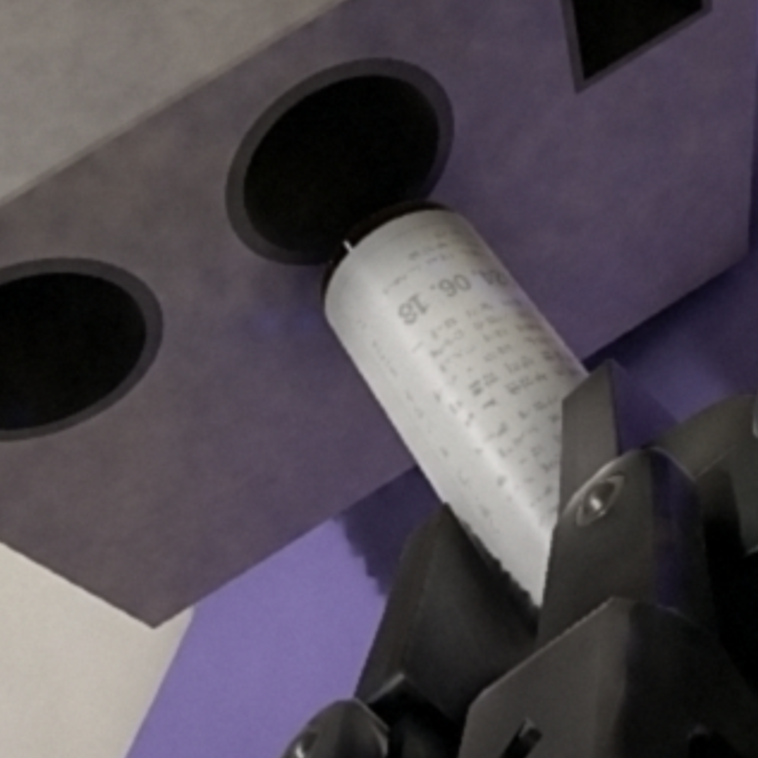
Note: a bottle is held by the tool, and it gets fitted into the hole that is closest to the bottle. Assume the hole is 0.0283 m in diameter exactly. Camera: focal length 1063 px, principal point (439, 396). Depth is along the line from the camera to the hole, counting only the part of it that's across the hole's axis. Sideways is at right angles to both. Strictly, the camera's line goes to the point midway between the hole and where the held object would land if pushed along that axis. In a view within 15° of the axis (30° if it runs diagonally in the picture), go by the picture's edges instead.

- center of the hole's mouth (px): (344, 169)
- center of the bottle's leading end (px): (390, 261)
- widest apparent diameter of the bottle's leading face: 165 px
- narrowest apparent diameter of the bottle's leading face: 103 px
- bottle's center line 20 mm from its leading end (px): (460, 359)
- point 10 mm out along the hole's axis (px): (379, 218)
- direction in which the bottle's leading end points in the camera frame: [-0.48, -0.71, 0.51]
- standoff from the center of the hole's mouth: 5.2 mm
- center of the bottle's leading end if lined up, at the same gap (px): (362, 194)
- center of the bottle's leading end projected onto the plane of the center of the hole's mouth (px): (373, 237)

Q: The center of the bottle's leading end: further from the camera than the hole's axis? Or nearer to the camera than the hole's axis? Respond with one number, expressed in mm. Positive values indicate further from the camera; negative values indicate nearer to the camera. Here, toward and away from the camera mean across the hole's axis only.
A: 15.0

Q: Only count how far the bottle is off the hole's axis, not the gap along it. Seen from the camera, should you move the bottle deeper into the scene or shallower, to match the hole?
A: Shallower
